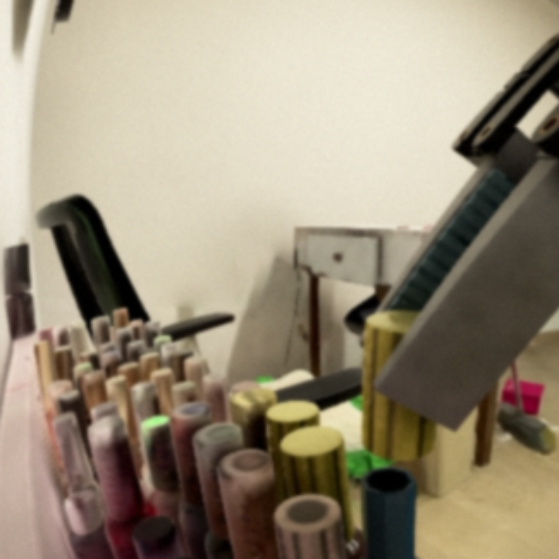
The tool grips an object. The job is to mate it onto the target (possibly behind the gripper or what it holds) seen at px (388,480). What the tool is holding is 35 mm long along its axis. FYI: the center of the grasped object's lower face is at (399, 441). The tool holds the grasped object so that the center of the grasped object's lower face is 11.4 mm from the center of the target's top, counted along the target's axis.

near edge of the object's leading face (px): (399, 461)
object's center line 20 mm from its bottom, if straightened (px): (401, 373)
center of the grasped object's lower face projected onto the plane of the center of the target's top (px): (398, 476)

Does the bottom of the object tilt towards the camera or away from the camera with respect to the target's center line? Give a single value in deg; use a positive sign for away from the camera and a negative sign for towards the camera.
+4

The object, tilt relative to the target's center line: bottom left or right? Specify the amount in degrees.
1 degree left
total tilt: 4 degrees
